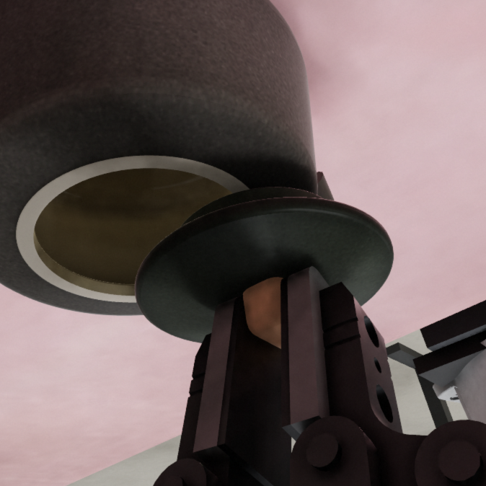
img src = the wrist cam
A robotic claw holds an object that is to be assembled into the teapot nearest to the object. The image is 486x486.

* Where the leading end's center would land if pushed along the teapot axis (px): (256, 235)
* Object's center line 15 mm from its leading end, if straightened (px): (268, 295)
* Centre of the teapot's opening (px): (146, 242)
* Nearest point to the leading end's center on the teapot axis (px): (146, 250)
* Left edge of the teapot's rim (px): (38, 257)
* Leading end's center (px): (257, 242)
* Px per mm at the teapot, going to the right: 4.2
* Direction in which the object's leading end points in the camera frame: [-0.14, -0.80, 0.58]
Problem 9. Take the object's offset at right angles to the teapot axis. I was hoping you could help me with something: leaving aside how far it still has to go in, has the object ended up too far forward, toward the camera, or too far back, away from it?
back
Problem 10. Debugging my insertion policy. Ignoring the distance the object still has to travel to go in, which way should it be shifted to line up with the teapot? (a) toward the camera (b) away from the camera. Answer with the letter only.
a
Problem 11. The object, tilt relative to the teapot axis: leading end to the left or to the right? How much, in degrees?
Right, 1°
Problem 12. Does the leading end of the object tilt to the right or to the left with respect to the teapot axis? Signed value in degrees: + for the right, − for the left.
1
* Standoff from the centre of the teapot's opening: 2.4 mm
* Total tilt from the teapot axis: 1°
